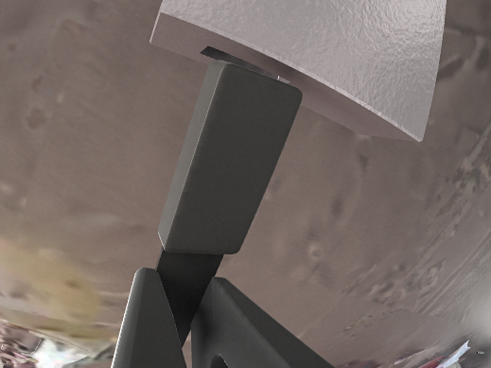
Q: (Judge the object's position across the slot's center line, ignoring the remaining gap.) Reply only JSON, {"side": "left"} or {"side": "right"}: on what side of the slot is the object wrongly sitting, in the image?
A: {"side": "right"}

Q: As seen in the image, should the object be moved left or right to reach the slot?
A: Left

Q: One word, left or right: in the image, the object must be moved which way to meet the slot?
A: left

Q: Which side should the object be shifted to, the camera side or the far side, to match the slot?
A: The far side, 7 mm.

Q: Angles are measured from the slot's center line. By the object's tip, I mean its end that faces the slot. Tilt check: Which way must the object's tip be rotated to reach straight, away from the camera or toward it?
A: The tip must be rotated 15° away from the camera.

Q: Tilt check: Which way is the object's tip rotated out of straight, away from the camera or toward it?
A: The tip is rotated 15° toward the camera.

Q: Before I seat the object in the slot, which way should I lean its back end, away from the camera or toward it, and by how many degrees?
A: Toward the camera, by 15 degrees.
